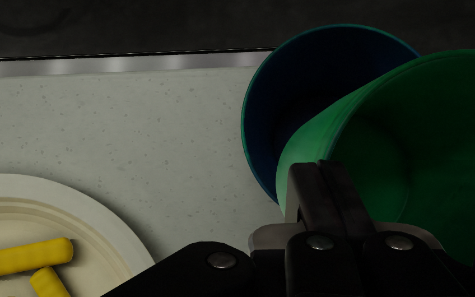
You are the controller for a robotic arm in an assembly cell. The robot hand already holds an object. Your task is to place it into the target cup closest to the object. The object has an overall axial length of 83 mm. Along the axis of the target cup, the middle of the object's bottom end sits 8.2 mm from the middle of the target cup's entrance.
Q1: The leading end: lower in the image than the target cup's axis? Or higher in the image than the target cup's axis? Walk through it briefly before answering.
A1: Leading end at (343, 181), target cup at (345, 124)
Gap along the axis ≈ 8.2 mm
Pushed straight in, it lands at (340, 181)
Its miss has a component of 56.9 px down in the image
Scale that way ≈ 2.66 px/mm
Offset = 56.9 / 2.66 = 21.4 mm
=> Lower

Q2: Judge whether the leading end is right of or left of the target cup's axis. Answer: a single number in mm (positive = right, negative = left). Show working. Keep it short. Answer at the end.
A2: Leading end at (343, 181), target cup at (345, 124)
Gap along the axis ≈ 8.2 mm
Pushed straight in, it lands at (340, 181)
Its miss has a component of 6.0 px left
Scale that way ≈ 2.7 px/mm
Offset = 6.0 / 2.7 = 2.2 mm
=> -2.2

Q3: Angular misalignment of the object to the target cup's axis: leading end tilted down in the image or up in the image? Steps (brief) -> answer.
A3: Leading end at (343, 181)
50 mm back along its center line: (407, 196)
If it were straight, that would be at (368, 175)
The difference has a component of 20.2 px down in the image
At about 3.46 px/mm, that's 20.2 / 3.46 = 5.8 mm
Its rear end leans asin(5.8 / 50) = 7° that way, so its leading end points up in the image
=> Up

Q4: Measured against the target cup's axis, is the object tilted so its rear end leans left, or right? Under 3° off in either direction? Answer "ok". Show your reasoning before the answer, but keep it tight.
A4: Leading end at (343, 181)
50 mm back along its center line: (407, 196)
If it were straight, that would be at (368, 175)
The difference has a component of 39.8 px right
At about 3.51 px/mm, that's 39.8 / 3.51 = 11.3 mm
Its rear end leans asin(11.3 / 50) = 13° that way, so its leading end points left
=> Right
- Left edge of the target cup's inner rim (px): (244, 125)
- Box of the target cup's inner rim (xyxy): [244, 26, 448, 226]
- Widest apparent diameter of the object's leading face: 143 px
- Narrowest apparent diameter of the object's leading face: 135 px
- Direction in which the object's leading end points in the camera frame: [-0.15, 0.00, 0.99]
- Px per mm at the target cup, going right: 2.7
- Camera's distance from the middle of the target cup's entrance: 26.7 cm
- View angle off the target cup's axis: 10°
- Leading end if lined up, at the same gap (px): (348, 122)
